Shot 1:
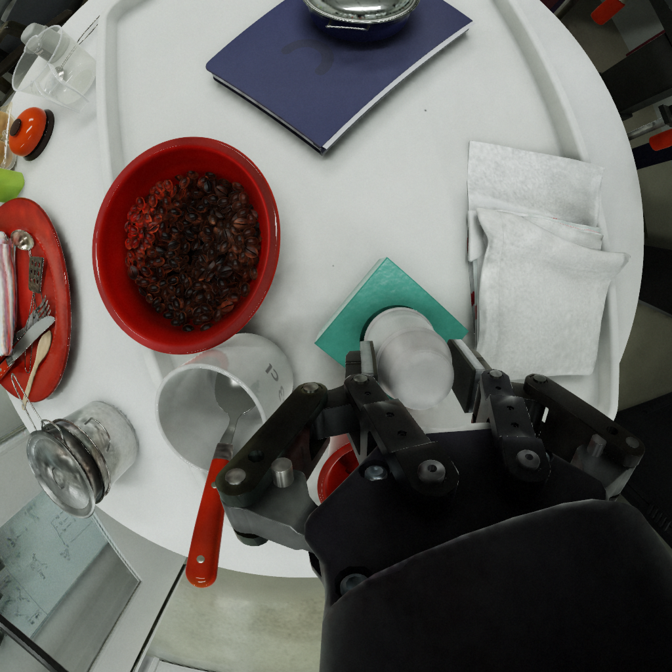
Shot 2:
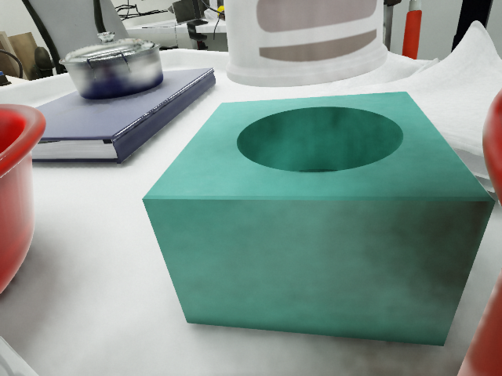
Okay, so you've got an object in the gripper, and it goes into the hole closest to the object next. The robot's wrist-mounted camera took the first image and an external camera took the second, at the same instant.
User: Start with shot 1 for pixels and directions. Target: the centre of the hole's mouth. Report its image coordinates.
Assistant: (396, 342)
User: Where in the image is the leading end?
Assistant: (399, 343)
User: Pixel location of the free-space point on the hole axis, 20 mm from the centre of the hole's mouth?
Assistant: (401, 349)
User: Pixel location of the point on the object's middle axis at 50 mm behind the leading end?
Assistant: (414, 366)
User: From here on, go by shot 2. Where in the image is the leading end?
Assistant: (303, 65)
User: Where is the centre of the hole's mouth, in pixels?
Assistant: (315, 132)
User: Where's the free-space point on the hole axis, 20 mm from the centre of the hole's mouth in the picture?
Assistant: (315, 67)
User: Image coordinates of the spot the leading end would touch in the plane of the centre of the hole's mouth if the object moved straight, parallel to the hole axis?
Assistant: (305, 130)
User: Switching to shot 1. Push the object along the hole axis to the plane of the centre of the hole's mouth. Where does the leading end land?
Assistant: (395, 336)
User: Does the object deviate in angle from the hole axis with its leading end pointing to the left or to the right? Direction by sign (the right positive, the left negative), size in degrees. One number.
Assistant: 1
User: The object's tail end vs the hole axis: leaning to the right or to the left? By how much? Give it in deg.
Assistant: Left, 1°
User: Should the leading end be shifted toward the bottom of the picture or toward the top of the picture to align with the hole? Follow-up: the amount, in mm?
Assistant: Down, 4 mm
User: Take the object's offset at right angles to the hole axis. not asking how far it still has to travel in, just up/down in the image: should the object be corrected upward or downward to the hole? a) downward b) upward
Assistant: a
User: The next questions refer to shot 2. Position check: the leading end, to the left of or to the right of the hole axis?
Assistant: Left
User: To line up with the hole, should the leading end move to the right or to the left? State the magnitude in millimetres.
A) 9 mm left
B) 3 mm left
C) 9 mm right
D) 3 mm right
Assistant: D
